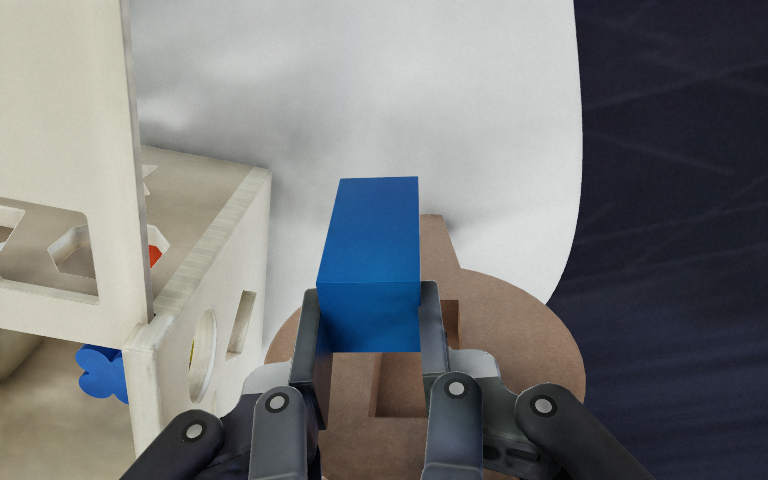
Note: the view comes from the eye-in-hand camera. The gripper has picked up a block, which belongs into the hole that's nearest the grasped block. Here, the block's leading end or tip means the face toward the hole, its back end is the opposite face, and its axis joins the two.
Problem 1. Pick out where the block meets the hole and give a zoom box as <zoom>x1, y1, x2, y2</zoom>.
<zoom>160, 80, 480, 400</zoom>
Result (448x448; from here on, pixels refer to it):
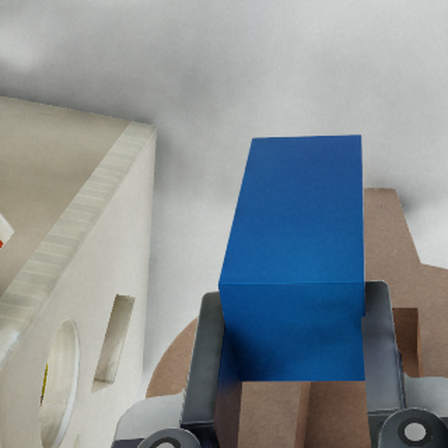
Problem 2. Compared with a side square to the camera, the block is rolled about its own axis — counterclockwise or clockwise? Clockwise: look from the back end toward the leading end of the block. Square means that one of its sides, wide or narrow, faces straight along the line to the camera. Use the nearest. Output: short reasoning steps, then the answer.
Across its leading end, its midline runs from [250, 293] to [365, 292]
Square to the camera, that would run from [250, 298] to [364, 288]
So it's rolled about 6° clockwise
=> clockwise
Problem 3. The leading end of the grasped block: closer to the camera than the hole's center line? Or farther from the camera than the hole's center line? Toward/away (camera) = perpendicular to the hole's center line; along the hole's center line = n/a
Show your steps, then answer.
Leading end at [307, 293], hole at [362, 378]
Gap along the axis ≈ 28.3 mm
Pushed straight in, it lands at [314, 376]
Its miss has a component of 5.7 px farther from the camera
Scale that way ≈ 2.56 px/mm
Offset = 5.7 / 2.56 = 2.2 mm
=> farther
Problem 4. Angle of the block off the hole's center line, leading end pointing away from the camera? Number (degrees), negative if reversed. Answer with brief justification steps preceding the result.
If it were straight, the block would be seen about 54° from end-on
It's seen about 48° from end-on
Its back end leans 54 - 48 = 6° closer to the camera, so its leading end points farther from the camera
=> 6
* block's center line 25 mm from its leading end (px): [300, 213]
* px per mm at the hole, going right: 3.7
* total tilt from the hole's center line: 6°
